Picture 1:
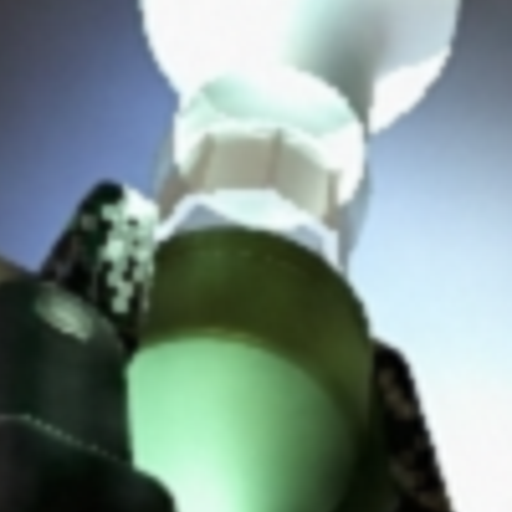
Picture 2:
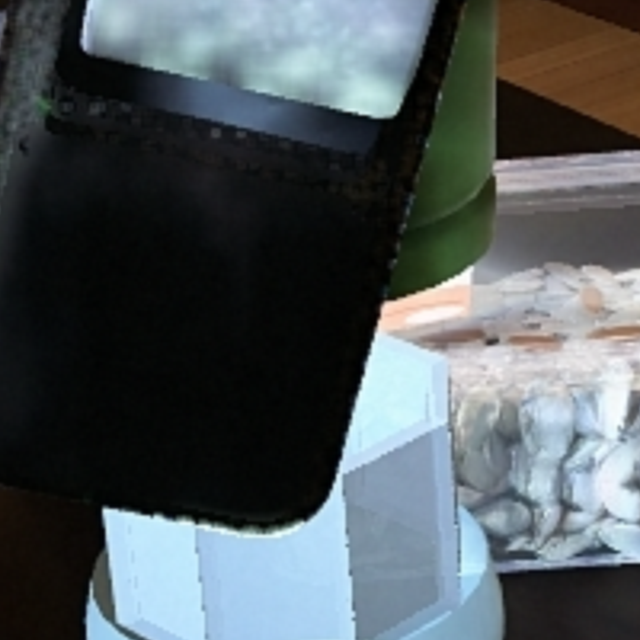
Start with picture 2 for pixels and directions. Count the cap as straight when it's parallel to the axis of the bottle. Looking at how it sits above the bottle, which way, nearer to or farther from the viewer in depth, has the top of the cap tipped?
Away from the viewer

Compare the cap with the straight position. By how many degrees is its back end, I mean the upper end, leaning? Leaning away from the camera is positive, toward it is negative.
+2°

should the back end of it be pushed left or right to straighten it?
left

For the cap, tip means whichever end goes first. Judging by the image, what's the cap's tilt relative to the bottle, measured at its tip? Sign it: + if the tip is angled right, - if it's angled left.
-4°

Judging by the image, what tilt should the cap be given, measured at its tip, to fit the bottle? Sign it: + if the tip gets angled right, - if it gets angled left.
4°
